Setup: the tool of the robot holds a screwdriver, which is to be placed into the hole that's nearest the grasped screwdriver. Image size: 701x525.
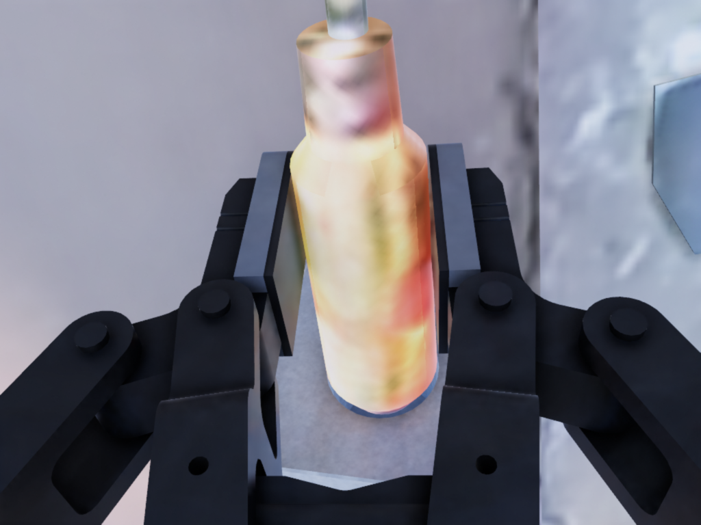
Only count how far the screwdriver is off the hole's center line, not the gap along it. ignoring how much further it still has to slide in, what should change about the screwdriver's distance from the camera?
make it farther
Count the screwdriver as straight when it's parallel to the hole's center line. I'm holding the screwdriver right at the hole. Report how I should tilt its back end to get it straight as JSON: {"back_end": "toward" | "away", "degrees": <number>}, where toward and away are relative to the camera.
{"back_end": "toward", "degrees": 4.0}
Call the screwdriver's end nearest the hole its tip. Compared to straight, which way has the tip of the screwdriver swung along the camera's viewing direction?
Toward the camera
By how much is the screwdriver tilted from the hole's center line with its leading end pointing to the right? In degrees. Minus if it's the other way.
-1.6
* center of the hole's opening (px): (382, 366)
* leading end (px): (383, 384)
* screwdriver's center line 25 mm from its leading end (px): (377, 320)
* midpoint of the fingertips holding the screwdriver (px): (364, 202)
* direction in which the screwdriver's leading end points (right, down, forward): [0.10, 0.73, 0.68]
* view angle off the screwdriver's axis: 36.8°
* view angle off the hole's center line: 34.2°
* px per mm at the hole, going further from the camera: 3.1
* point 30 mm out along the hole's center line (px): (371, 296)
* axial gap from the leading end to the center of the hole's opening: 2.2 mm
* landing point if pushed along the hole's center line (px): (384, 389)
